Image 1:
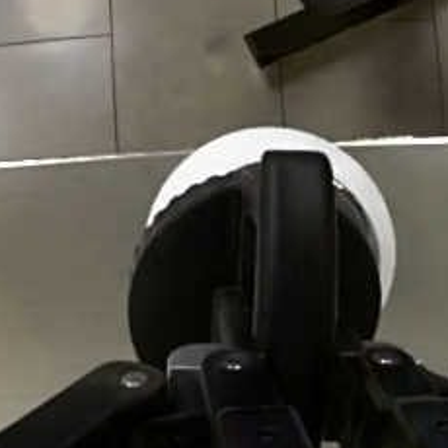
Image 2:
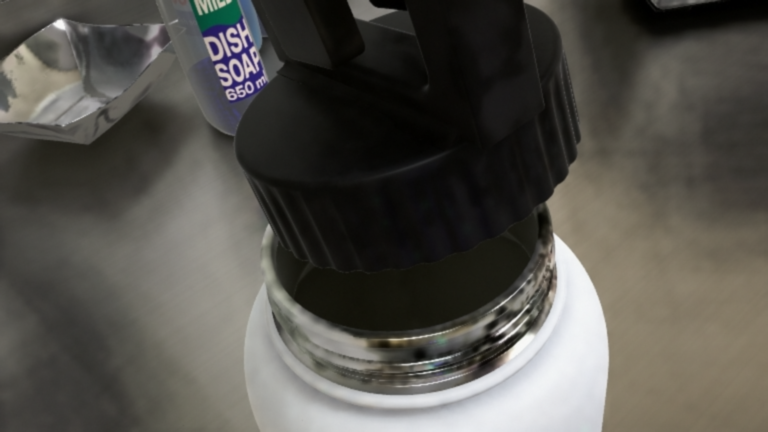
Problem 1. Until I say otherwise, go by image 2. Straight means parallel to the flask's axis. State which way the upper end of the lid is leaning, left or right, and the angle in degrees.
Left, 11 degrees
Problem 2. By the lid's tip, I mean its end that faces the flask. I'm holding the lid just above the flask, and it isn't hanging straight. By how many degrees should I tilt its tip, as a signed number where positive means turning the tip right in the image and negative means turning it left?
-11°
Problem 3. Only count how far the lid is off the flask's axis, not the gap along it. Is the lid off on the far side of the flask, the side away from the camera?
Yes
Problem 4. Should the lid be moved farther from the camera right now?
No
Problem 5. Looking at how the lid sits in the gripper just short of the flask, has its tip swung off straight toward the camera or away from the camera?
Its tip has swung 4° toward the camera.
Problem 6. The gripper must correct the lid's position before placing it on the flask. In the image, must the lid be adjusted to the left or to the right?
To the left
